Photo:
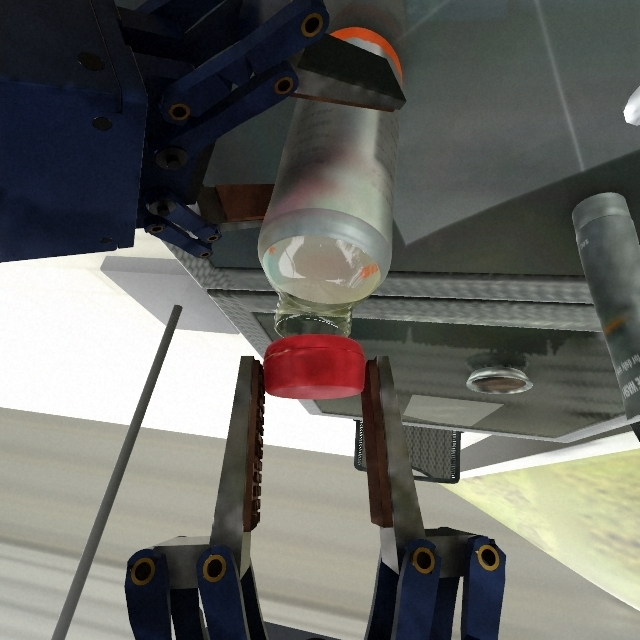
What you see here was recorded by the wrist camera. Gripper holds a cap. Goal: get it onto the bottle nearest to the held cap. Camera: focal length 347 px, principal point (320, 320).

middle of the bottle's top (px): (310, 334)
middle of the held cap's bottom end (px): (314, 347)
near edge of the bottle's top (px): (313, 318)
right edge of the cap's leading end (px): (361, 347)
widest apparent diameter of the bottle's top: 74 px
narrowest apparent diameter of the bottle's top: 29 px
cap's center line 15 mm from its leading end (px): (314, 385)
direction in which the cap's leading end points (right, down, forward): [-0.02, -0.94, 0.35]
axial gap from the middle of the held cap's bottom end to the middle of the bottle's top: 5.6 mm
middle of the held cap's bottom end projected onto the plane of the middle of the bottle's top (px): (316, 334)
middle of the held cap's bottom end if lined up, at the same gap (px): (308, 346)
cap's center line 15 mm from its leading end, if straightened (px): (308, 384)

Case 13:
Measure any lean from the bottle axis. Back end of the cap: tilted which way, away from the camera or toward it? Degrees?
Away from the camera, 4.7°

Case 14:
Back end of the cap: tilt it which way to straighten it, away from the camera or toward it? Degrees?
Toward the camera, 4.7°

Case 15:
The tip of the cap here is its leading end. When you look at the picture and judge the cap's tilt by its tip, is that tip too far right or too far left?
The tip is too far left.
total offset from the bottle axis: 2.2 mm
